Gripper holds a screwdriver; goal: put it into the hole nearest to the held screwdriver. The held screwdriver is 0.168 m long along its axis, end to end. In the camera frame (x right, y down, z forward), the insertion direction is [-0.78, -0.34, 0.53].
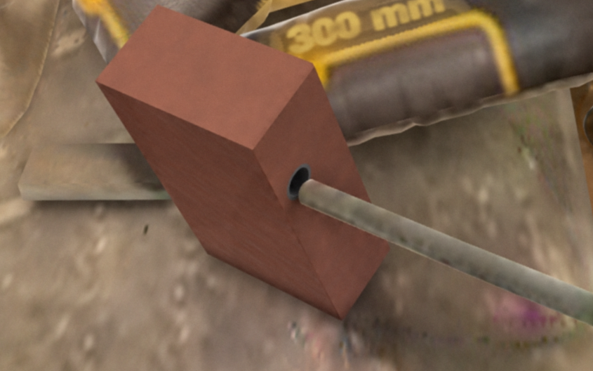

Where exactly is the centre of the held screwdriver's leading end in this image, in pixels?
(304, 190)
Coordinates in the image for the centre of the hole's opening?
(299, 182)
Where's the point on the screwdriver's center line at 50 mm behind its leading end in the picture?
(514, 284)
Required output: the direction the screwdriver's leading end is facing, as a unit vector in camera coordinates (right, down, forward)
[-0.77, -0.34, 0.55]
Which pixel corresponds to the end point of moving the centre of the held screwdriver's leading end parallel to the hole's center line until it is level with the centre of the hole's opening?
(294, 186)
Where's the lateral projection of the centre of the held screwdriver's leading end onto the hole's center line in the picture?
(308, 186)
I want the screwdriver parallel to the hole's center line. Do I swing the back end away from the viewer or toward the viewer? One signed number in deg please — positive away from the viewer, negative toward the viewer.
1
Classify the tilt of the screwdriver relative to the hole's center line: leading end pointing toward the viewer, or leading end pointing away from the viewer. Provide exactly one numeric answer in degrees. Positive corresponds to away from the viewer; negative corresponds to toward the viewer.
1
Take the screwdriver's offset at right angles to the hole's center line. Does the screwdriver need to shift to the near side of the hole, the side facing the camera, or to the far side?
far
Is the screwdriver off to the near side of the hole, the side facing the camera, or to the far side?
near
